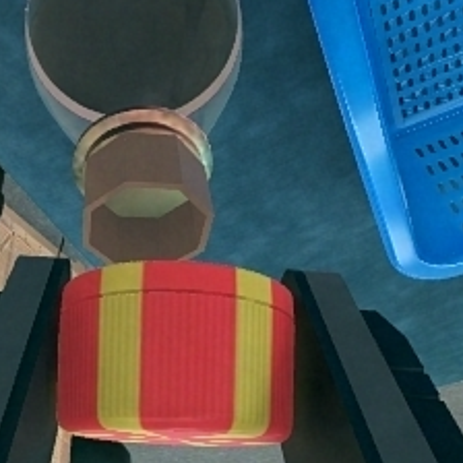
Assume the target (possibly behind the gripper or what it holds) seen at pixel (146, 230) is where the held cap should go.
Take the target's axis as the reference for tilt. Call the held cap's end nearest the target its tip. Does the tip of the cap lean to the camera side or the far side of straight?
It leans to the camera side, by 20°.

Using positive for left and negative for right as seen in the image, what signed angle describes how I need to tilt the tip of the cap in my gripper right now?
7°

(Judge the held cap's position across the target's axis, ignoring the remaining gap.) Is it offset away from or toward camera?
Toward

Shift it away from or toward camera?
Away

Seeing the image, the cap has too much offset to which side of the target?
The right

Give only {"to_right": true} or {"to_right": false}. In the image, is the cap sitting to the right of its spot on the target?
{"to_right": true}
